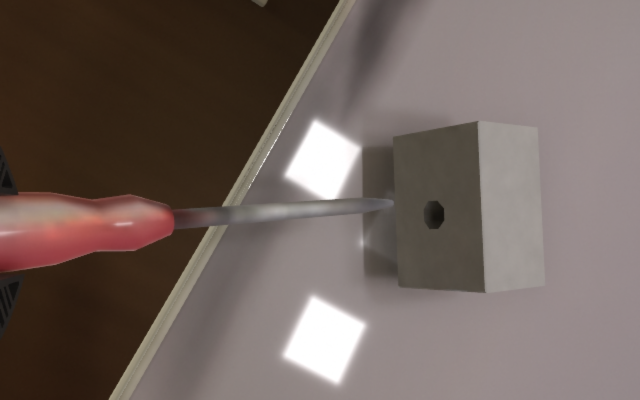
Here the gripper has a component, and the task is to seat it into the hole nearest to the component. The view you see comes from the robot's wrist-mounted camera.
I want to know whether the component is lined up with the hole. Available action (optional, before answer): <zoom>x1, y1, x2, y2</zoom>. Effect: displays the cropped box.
<zoom>310, 120, 480, 290</zoom>
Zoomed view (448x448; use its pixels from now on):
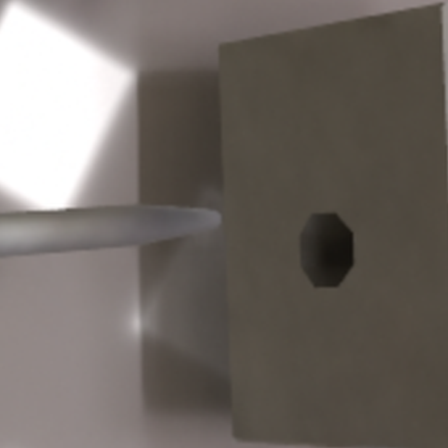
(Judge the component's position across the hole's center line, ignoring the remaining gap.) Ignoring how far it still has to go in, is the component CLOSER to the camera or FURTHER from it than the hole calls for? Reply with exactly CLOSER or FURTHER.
CLOSER
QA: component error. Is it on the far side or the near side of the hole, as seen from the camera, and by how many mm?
Near side, 1.4 mm
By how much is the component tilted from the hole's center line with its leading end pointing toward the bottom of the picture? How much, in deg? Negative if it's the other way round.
-3
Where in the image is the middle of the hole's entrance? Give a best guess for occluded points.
(324, 250)
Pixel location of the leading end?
(216, 218)
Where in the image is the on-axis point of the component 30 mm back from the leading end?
(62, 230)
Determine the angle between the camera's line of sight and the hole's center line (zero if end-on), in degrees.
42 degrees
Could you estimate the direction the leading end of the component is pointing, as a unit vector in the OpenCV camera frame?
[0.77, -0.05, 0.63]
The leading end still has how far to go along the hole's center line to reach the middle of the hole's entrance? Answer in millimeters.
25.0 mm
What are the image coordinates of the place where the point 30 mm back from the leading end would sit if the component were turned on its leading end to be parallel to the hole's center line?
(59, 218)
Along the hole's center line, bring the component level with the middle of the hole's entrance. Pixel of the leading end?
(330, 219)
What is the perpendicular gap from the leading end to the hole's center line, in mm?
5.1 mm
